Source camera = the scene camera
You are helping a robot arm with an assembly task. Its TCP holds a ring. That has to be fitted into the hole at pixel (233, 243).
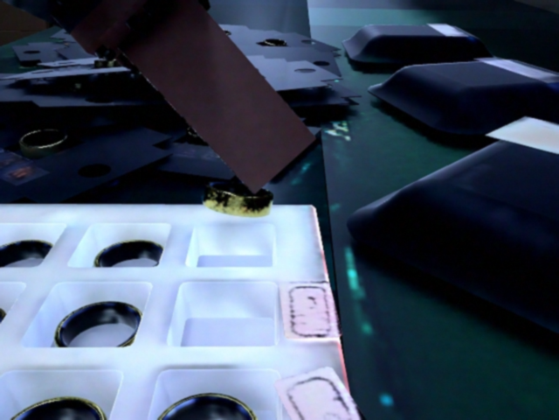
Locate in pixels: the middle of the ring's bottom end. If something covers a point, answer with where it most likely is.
[236, 208]

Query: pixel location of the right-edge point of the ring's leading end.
[270, 213]

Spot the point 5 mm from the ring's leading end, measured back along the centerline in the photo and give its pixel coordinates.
[238, 194]

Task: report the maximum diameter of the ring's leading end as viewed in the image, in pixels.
69 px

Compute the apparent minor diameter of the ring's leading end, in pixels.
14 px

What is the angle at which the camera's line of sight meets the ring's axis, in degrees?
78 deg

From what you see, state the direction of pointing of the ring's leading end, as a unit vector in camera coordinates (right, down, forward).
[-0.16, 0.97, 0.20]

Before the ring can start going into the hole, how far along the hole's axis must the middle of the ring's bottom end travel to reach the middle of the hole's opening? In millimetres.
5.9 mm

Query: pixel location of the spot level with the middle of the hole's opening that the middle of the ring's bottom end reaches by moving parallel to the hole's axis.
[237, 224]

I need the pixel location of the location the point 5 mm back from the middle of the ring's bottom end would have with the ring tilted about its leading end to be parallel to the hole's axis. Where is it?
[236, 195]

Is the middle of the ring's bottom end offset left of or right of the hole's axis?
right

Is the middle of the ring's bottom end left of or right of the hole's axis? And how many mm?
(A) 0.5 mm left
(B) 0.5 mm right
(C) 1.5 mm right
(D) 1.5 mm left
C

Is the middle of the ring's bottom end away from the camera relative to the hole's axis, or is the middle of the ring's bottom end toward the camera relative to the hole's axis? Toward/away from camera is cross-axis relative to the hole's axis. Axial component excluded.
away

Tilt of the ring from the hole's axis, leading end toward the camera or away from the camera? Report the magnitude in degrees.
toward, 14 deg

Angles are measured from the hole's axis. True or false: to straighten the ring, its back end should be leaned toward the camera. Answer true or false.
true

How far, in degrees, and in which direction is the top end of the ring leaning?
10° to the right

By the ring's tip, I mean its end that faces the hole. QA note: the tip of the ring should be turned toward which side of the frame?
Right
